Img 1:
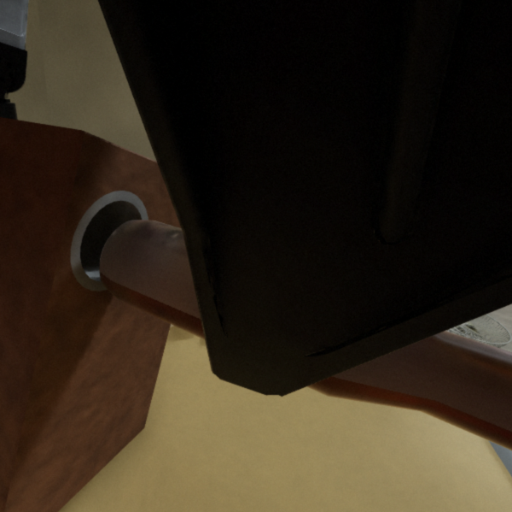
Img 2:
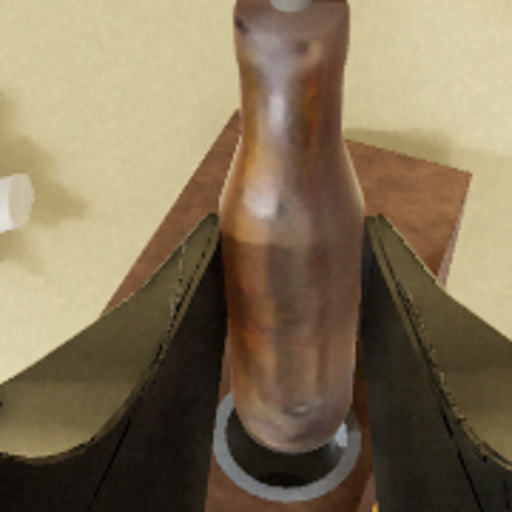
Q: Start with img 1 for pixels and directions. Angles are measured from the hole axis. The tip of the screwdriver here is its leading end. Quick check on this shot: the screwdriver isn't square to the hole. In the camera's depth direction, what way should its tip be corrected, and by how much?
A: Away from the camera, 3°
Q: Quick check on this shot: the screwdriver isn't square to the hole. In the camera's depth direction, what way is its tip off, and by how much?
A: Toward the camera, 3°
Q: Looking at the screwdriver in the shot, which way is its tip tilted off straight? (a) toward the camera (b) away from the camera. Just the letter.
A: a
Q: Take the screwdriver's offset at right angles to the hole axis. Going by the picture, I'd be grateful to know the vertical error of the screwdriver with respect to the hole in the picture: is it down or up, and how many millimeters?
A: Down, 2.3 mm
